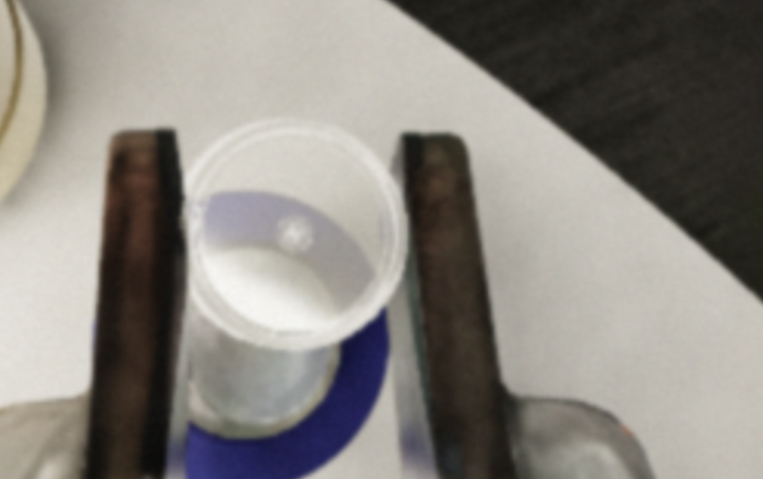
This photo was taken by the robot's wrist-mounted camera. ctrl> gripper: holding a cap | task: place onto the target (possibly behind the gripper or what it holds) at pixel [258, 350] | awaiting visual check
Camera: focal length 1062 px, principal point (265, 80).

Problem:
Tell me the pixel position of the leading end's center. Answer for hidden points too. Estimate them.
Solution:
(284, 231)
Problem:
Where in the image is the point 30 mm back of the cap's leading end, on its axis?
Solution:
(293, 233)
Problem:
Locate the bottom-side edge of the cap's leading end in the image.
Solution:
(284, 347)
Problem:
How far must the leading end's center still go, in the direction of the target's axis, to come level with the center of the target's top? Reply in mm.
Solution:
Can't tell exactly from nearly end-on: roughly 0 to 8 mm. A side view would settle it.
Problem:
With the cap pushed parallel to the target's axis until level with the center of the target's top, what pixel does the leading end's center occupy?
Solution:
(282, 233)
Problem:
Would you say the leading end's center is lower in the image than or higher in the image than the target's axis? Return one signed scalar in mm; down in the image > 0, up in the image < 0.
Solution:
-14.2
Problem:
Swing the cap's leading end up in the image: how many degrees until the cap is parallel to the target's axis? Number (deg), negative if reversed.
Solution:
-4
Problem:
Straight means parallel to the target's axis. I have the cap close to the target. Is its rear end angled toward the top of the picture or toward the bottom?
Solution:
Bottom
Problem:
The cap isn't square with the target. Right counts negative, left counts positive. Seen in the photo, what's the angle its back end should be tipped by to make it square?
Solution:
-3°
